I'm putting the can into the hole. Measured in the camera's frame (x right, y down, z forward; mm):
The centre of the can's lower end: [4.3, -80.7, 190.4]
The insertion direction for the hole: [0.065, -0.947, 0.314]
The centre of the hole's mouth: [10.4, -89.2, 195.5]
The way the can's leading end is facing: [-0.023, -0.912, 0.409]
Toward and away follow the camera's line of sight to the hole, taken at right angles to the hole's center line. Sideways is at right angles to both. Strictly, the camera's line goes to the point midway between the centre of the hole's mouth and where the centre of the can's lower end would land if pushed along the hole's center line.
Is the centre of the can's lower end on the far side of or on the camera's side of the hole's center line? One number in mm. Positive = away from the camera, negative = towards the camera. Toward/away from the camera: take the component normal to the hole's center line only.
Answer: -2.0
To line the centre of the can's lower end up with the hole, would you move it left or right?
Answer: Right
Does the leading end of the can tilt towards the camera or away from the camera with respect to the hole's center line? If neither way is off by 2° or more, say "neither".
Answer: Away
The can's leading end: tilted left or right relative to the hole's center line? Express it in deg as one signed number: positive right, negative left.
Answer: -4.9
